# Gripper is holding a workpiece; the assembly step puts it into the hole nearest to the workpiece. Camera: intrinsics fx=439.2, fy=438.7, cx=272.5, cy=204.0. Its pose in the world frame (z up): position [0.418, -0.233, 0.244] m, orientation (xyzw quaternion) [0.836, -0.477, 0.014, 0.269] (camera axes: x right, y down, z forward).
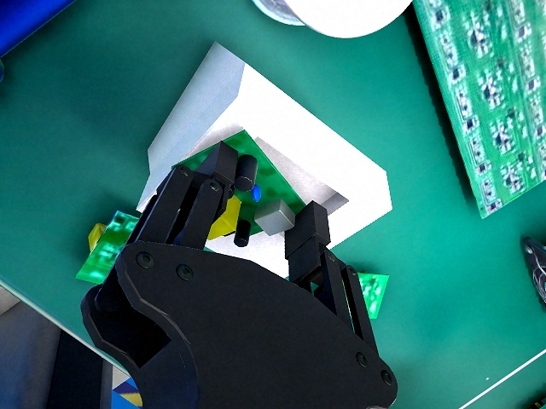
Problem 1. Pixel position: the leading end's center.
(243, 189)

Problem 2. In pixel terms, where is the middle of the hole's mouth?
(276, 195)

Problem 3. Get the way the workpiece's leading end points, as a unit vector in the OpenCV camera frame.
[0.09, -0.71, 0.70]

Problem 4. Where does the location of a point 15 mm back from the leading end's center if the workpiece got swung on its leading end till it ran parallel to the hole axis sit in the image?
(239, 216)

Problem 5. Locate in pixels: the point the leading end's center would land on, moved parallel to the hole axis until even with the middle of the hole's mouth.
(244, 182)

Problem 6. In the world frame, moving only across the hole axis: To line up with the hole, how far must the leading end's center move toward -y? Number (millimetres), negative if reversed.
14.3

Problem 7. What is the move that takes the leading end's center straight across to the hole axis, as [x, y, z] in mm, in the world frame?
[2.0, -14.3, 2.5]

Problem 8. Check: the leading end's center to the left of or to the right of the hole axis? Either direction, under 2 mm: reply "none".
left

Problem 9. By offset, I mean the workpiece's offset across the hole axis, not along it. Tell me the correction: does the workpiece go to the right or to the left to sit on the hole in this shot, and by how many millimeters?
To the right, 13.8 millimeters

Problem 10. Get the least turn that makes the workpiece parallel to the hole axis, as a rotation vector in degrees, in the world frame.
[1, 1, 0]

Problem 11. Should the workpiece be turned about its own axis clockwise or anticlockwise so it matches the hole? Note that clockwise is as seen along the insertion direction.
anticlockwise

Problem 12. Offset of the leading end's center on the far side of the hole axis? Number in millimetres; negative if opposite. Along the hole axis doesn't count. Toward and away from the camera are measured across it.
-5.0

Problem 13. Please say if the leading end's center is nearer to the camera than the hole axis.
yes

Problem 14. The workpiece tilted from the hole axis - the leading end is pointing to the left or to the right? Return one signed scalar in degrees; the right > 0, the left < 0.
1

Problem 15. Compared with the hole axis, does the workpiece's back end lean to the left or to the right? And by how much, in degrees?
left, 1°

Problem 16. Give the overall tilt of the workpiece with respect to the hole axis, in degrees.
1°
